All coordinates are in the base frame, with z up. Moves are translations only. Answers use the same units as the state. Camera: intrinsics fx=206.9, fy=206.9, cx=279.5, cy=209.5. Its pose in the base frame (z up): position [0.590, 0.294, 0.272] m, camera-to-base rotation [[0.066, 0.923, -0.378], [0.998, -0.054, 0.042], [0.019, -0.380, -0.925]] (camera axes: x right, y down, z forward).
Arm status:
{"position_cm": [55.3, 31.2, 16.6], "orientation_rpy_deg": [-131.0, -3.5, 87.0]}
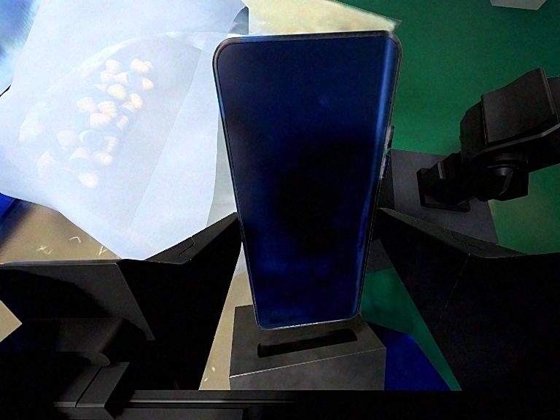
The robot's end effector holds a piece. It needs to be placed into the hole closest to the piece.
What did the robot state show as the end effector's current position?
[55.3, 31.2, 16.6]
